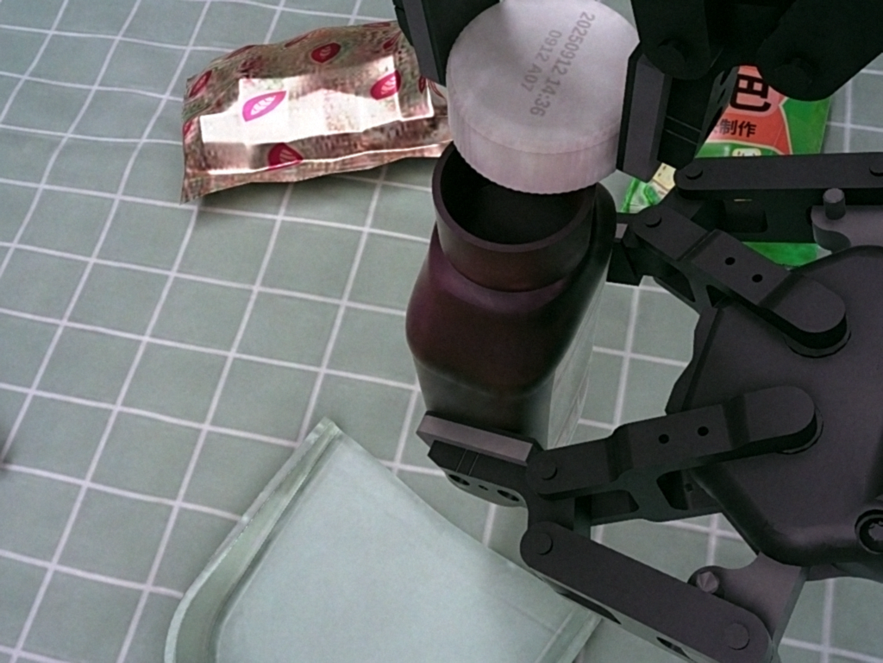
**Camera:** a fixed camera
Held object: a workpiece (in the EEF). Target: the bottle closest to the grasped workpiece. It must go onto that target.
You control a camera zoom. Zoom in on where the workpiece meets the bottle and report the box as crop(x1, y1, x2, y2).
crop(410, 0, 770, 360)
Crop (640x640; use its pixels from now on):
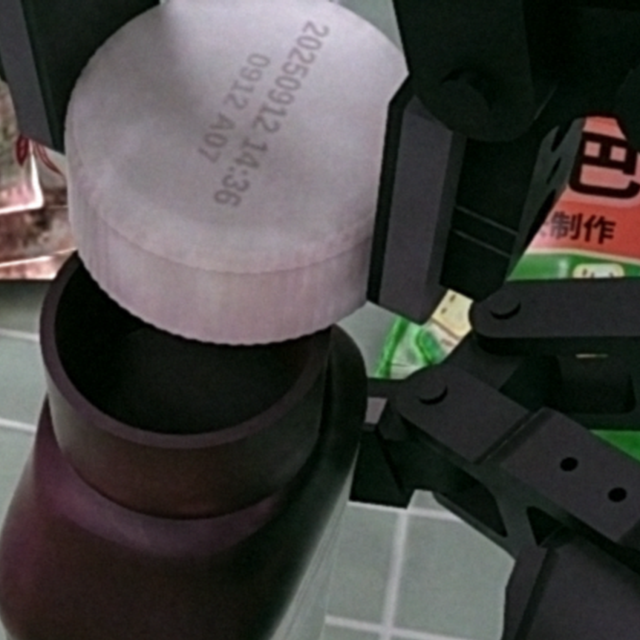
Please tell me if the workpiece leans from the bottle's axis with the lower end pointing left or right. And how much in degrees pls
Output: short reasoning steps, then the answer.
Lower end at (240, 205)
10 mm back along its center line: (244, 147)
If it were straight, that would be at (241, 148)
The difference has a component of 2.3 px right
At about 8.74 px/mm, that's 2.3 / 8.74 = 0.3 mm
Its rear end leans asin(0.3 / 10) = 2° that way, so its lower end points left
So: Left, 2°
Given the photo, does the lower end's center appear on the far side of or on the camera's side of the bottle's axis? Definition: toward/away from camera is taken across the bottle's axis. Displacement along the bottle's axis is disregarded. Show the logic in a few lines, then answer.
Lower end at (240, 205), bottle at (183, 322)
Gap along the axis ≈ 3.4 mm
Pushed straight on, it lands at (239, 223)
Its miss has a component of 98.3 px away from the camera
Scale that way ≈ 6.73 px/mm
Offset = 98.3 / 6.73 = 14.6 mm
So: Far side
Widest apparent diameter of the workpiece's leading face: 345 px
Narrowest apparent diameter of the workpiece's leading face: 269 px
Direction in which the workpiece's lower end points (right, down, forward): [0.06, 0.44, 0.89]
